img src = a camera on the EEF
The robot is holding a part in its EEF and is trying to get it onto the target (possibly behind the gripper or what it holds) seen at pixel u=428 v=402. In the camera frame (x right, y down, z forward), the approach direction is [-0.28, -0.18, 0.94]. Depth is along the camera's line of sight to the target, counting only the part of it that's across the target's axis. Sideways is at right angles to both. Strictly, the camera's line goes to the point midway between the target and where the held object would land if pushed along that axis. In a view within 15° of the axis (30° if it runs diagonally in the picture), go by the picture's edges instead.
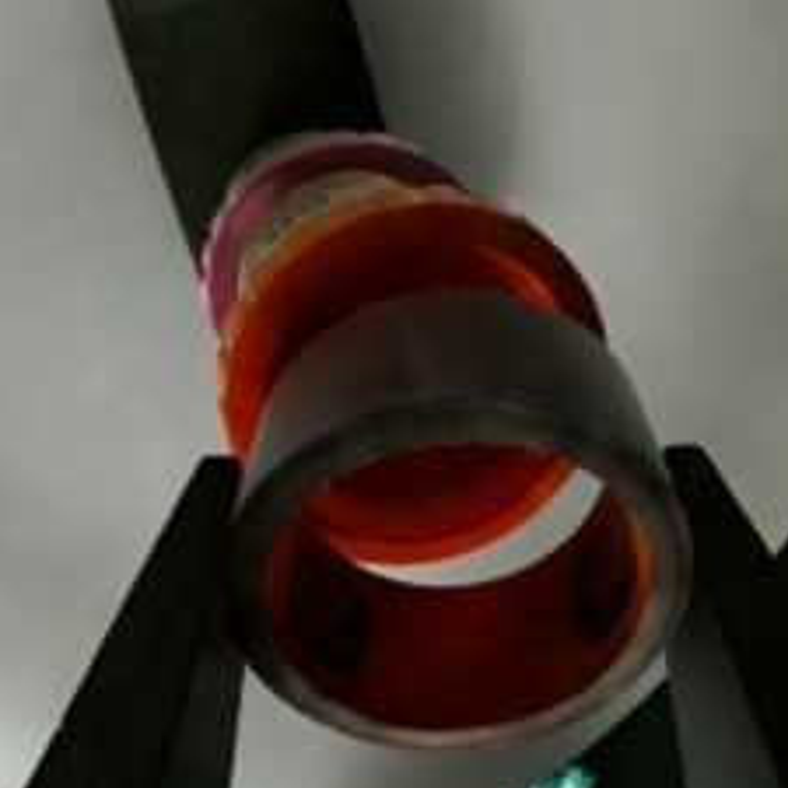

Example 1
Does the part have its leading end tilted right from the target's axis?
yes
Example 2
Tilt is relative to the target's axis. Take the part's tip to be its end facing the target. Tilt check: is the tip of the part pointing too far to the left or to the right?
right
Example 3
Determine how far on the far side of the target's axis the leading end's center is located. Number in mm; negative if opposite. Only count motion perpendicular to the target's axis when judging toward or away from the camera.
5
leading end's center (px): [451, 465]
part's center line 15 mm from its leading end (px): [457, 540]
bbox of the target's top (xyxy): [225, 205, 609, 570]
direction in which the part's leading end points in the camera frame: [-0.03, -0.26, 0.97]
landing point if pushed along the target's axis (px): [434, 438]
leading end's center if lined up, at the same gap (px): [445, 427]
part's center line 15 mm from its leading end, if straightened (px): [492, 528]
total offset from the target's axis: 5 mm
